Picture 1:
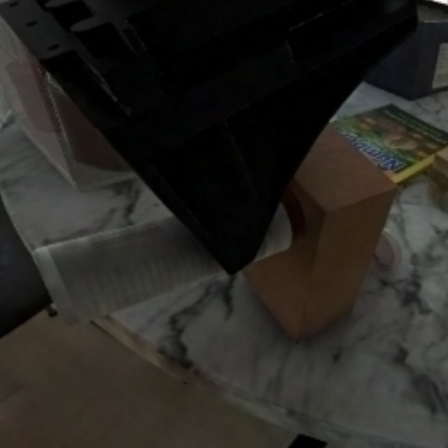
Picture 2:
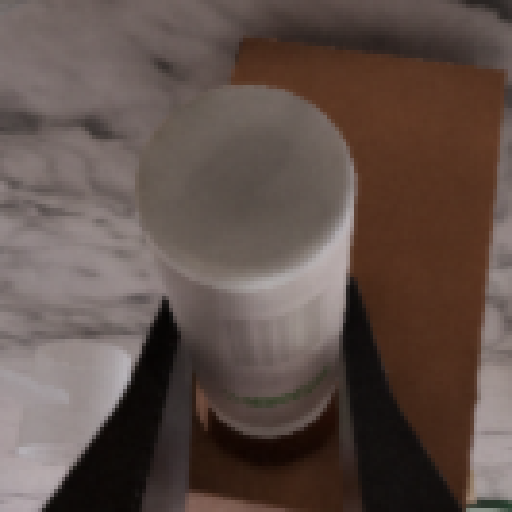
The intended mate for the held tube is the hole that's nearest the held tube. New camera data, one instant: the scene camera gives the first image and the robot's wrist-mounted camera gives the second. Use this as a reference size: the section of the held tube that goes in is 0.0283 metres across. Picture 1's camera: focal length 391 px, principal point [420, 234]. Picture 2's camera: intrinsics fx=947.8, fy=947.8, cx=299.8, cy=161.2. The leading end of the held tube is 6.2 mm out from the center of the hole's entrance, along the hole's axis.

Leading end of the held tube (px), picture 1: [275, 221]
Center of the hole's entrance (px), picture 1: [286, 212]
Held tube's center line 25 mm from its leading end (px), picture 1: [222, 238]
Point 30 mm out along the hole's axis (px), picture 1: [224, 233]
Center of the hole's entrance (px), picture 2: [271, 389]
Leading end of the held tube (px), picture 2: [268, 366]
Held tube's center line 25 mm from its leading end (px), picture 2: [263, 324]
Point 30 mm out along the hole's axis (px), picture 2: [262, 338]
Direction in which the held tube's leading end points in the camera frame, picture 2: [0.01, 0.49, 0.87]
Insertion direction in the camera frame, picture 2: [0.03, 0.51, 0.86]
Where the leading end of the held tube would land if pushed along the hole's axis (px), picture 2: [270, 376]
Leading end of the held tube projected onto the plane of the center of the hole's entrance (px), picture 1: [287, 217]

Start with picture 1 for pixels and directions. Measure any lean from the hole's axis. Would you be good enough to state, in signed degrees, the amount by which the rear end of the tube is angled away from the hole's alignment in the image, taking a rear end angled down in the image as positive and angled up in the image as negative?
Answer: -2°

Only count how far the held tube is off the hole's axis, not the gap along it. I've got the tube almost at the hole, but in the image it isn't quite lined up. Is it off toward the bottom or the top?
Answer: bottom

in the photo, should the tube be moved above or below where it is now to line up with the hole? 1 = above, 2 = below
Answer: 1

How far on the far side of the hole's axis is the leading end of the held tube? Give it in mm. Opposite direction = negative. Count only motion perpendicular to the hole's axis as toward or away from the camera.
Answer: 1.6

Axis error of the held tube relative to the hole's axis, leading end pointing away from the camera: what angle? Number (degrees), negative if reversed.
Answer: 0
